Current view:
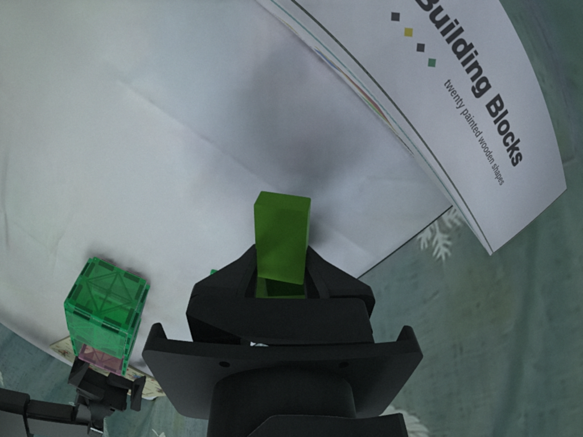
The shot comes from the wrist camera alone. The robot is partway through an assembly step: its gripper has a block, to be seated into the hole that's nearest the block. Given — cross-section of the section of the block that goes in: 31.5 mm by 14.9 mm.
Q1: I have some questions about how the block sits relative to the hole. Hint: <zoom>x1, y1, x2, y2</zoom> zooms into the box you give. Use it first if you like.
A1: <zoom>200, 200, 370, 370</zoom>
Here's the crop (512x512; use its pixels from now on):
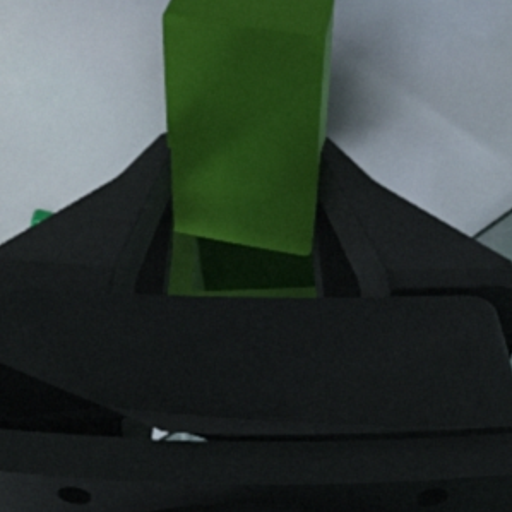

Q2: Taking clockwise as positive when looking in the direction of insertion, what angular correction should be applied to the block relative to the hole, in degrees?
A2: -11°
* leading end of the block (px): (246, 220)
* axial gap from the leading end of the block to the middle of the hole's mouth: 24.1 mm

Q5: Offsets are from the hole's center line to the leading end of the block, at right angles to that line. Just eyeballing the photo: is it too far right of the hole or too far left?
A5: It's too far left.
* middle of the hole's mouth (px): (267, 256)

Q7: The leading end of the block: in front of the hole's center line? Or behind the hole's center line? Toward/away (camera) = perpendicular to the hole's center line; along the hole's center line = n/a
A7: in front

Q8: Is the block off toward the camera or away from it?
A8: toward
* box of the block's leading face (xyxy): [171, 185, 319, 258]
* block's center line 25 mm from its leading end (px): (252, 138)

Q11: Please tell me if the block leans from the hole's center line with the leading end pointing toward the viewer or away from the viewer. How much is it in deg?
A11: 1° away
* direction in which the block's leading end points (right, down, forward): [-0.07, 0.79, 0.61]

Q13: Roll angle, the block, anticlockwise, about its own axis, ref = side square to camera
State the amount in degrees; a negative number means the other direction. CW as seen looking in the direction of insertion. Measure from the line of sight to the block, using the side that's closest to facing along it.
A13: -8
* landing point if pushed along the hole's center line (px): (253, 287)

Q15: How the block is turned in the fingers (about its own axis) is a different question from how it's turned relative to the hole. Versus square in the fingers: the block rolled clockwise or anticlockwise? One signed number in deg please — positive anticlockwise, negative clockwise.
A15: -12
